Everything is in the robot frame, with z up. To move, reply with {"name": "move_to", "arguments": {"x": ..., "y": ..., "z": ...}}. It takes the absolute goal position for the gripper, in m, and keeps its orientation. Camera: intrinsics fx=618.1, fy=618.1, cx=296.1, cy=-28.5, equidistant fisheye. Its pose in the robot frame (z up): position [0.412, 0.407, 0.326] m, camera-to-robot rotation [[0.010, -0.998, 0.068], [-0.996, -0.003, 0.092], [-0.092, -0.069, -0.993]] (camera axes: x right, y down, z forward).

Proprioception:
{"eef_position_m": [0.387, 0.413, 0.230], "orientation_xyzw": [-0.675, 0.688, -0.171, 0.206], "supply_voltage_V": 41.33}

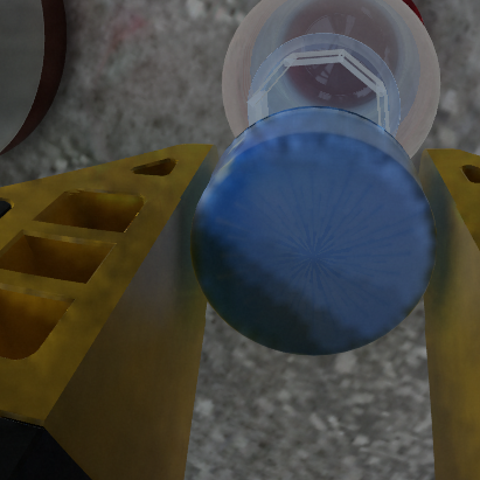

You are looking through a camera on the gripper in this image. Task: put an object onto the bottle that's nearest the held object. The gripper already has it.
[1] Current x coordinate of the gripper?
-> 0.387 m
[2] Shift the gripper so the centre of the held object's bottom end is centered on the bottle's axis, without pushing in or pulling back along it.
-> {"name": "move_to", "arguments": {"x": 0.396, "y": 0.414, "z": 0.230}}
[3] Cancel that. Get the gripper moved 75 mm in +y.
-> {"name": "move_to", "arguments": {"x": 0.387, "y": 0.488, "z": 0.230}}
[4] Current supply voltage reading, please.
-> 41.33 V
